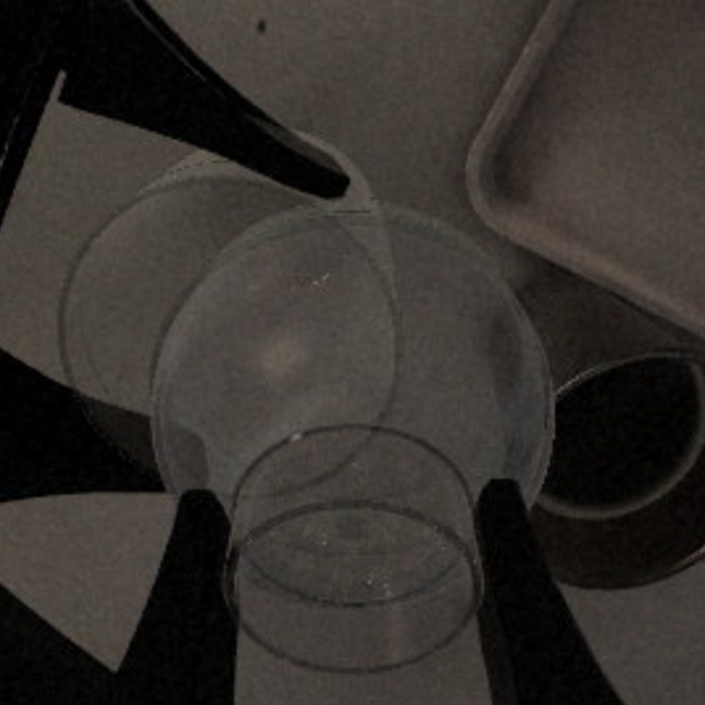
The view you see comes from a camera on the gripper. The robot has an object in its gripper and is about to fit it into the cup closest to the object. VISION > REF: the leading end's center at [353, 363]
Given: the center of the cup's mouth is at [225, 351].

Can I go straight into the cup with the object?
No. Swing the object's rear end 6° to the near side, pivoting on its leading end. Move the object 30 mm left and 7 mm to the far side. Then guide it straight in.
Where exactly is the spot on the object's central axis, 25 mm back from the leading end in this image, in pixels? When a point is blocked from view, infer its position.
[353, 421]
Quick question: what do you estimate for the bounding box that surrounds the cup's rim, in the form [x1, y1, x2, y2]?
[64, 183, 395, 494]
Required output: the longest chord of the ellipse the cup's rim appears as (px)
338
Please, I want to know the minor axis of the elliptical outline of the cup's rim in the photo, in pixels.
303
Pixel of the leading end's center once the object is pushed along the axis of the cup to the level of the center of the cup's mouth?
[353, 352]
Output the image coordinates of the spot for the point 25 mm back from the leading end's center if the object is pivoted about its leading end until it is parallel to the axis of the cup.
[352, 410]
